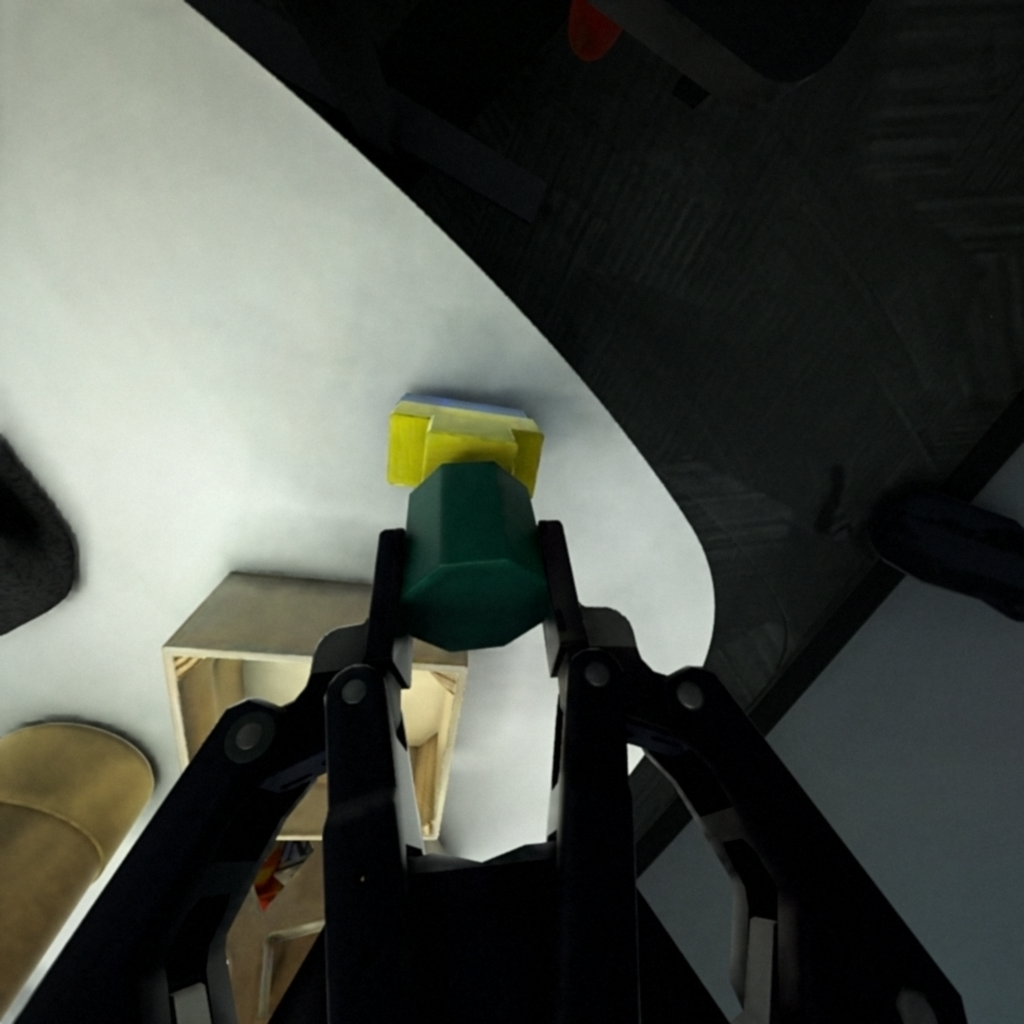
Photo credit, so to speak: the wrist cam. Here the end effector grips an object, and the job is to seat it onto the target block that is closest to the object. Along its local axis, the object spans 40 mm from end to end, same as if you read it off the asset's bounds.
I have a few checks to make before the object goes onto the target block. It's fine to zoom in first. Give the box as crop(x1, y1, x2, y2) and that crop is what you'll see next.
crop(320, 380, 590, 650)
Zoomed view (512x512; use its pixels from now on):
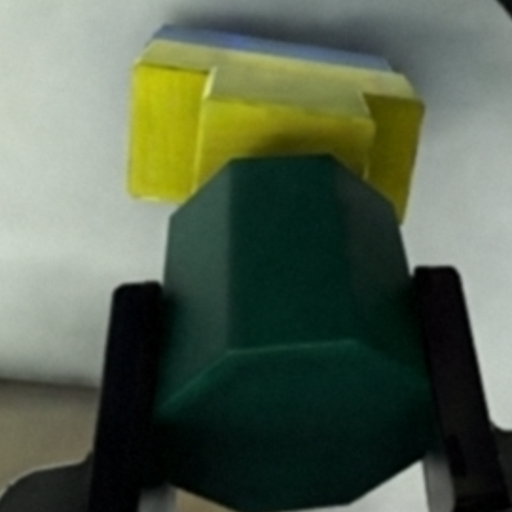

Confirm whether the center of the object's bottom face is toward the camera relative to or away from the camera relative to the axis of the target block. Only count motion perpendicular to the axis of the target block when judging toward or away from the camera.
Away

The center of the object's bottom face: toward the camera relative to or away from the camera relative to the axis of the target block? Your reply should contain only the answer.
Away

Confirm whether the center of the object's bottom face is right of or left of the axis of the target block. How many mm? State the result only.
0.4 mm right

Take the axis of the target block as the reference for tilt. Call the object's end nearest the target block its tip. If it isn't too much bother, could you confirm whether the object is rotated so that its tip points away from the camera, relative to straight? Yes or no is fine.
No

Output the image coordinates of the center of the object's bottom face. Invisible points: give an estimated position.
[283, 244]

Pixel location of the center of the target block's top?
[279, 189]

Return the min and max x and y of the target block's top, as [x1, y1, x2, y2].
[183, 93, 379, 276]

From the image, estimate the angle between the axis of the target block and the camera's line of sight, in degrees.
19.4

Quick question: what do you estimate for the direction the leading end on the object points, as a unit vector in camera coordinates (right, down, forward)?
[-0.11, -0.66, 0.75]

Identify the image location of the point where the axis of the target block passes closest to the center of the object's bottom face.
[280, 207]

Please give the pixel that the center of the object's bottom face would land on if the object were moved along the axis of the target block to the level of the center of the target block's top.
[283, 225]

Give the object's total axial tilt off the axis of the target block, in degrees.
17.6
